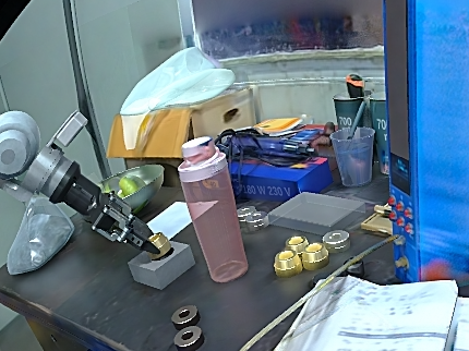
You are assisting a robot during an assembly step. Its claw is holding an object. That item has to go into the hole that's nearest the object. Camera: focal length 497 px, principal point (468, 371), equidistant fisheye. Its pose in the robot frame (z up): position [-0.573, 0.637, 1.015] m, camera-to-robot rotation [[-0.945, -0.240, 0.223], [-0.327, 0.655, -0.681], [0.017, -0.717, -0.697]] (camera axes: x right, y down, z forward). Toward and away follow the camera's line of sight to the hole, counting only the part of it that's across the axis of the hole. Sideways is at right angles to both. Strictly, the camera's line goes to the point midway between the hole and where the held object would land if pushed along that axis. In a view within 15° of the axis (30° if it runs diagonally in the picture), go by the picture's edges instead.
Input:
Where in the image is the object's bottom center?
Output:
(160, 251)
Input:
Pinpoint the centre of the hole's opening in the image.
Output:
(162, 253)
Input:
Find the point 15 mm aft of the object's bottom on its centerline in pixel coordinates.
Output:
(156, 244)
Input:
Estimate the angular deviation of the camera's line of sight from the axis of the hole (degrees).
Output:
66
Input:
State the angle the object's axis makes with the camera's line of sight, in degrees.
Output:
70
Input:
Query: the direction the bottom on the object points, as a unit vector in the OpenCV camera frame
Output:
[0.14, 0.67, 0.73]
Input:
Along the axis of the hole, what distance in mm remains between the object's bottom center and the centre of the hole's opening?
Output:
5 mm
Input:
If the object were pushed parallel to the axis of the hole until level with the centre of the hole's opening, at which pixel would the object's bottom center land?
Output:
(161, 254)
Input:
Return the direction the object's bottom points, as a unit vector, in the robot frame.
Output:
[-0.13, -0.10, -0.99]
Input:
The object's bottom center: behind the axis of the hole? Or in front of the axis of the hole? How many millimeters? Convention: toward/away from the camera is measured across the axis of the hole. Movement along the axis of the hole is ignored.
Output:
Can't tell exactly from this view: somewhere between 18 mm in front and 1 mm behind. I'd look again from closer, or from another side.
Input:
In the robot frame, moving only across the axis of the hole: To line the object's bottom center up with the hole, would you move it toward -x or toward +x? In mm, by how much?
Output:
Hard to tell from this view: somewhere between 10 mm -x and 3 mm +x. A closer look or another angle would help.
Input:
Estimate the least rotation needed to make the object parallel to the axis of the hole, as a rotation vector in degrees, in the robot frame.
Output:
[6, -7, 0]
